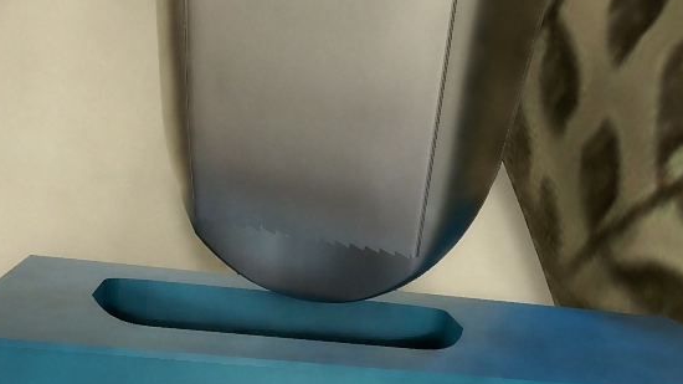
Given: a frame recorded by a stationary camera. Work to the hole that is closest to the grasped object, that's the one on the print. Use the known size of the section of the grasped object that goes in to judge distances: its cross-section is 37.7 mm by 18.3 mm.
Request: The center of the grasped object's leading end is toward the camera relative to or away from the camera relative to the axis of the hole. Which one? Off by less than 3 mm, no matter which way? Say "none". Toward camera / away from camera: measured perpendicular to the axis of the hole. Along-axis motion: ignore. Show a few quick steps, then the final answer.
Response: Leading end at (315, 290), hole at (285, 312)
Gap along the axis ≈ 3.0 mm
Pushed straight in, it lands at (312, 317)
Its miss has a component of 1.2 px toward the camera
Scale that way ≈ 2.01 px/mm
Offset = 1.2 / 2.01 = 0.6 mm
Answer: none
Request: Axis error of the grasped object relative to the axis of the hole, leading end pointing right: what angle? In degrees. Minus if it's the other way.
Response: 0
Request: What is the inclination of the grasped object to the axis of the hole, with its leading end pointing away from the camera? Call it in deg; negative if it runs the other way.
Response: 6
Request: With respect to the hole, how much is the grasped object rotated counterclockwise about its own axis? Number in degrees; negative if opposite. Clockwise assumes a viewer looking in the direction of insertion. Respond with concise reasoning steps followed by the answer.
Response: Across its leading end, its midline runs from (252, 279) to (379, 302)
Matched to the hole, that would run from (249, 285) to (380, 296)
So it's rolled about 20° clockwise
Answer: -20
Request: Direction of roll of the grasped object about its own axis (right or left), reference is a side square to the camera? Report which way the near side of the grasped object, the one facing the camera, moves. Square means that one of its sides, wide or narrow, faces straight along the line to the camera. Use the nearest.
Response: left
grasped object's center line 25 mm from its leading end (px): (338, 51)
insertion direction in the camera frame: [-0.13, 0.94, 0.31]
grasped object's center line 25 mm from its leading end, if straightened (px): (339, 51)
